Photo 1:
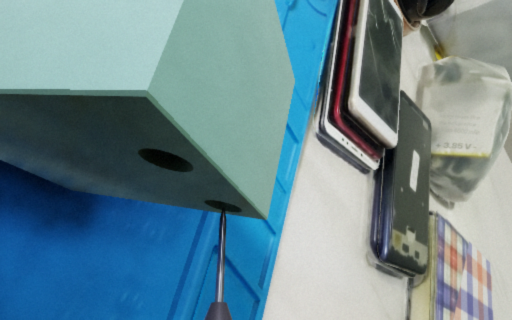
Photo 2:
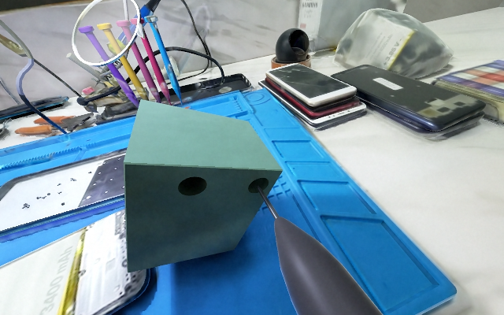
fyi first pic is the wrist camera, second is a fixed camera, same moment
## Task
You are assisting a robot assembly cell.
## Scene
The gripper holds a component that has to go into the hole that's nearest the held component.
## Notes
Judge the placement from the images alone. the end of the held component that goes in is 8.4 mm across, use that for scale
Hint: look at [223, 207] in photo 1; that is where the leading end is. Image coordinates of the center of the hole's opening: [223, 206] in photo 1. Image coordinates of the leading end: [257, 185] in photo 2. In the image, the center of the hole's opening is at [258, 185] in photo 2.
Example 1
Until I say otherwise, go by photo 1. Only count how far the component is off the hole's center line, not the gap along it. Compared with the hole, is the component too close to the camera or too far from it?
Too close
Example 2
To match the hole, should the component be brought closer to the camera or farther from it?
Farther
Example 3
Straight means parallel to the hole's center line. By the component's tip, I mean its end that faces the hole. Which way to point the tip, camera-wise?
Toward the camera.
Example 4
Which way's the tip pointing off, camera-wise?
Away from the camera.
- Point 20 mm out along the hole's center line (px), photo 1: [203, 283]
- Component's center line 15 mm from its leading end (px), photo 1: [220, 264]
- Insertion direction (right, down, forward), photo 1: [0.21, -0.91, 0.37]
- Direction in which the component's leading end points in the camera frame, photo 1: [-0.02, -0.81, 0.58]
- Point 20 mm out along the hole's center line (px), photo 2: [277, 223]
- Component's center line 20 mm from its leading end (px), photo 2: [274, 213]
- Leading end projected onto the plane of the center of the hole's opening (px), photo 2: [256, 184]
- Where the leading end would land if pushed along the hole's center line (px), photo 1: [224, 205]
